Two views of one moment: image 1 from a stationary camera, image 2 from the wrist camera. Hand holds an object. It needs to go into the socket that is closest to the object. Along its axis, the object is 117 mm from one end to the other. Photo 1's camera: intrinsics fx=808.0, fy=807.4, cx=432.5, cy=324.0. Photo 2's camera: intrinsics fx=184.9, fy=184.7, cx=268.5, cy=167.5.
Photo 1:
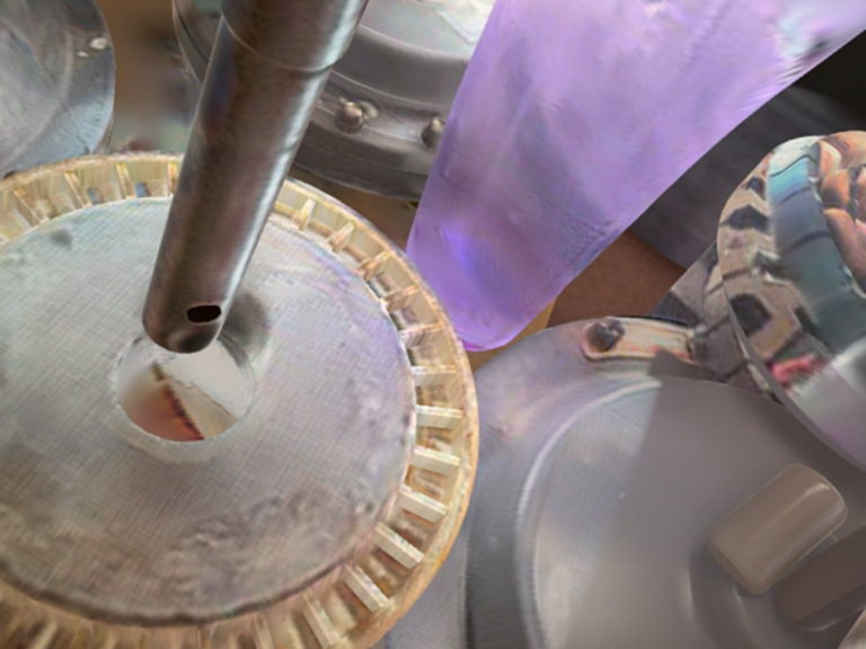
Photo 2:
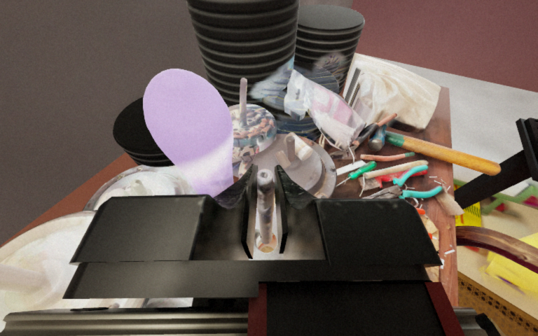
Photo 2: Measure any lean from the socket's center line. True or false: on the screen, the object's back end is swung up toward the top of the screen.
True

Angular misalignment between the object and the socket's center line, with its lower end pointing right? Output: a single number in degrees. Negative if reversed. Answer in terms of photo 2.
-0.4

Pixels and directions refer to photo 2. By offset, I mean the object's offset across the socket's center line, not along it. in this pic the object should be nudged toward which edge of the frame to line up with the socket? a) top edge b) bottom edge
a

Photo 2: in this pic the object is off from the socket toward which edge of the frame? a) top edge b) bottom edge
b
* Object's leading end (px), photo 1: (181, 320)
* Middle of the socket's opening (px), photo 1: (186, 379)
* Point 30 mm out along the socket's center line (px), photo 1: (196, 298)
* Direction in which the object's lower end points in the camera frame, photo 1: [-0.41, 0.51, 0.76]
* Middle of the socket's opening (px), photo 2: (266, 241)
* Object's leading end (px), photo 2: (266, 238)
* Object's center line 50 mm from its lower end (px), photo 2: (265, 218)
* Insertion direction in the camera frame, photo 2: [0.00, 0.58, 0.81]
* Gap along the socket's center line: 22.1 mm
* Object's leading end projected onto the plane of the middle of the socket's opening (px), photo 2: (266, 243)
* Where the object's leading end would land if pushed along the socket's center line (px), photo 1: (176, 378)

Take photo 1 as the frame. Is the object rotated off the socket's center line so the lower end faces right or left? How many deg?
Left, 7.1 degrees

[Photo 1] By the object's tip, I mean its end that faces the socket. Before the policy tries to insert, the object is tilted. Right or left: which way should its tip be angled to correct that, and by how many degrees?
Right, 7.1 degrees

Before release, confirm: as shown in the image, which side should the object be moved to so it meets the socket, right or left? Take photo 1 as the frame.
Right

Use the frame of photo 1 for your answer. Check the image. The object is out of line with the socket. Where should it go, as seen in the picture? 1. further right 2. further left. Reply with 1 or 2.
1
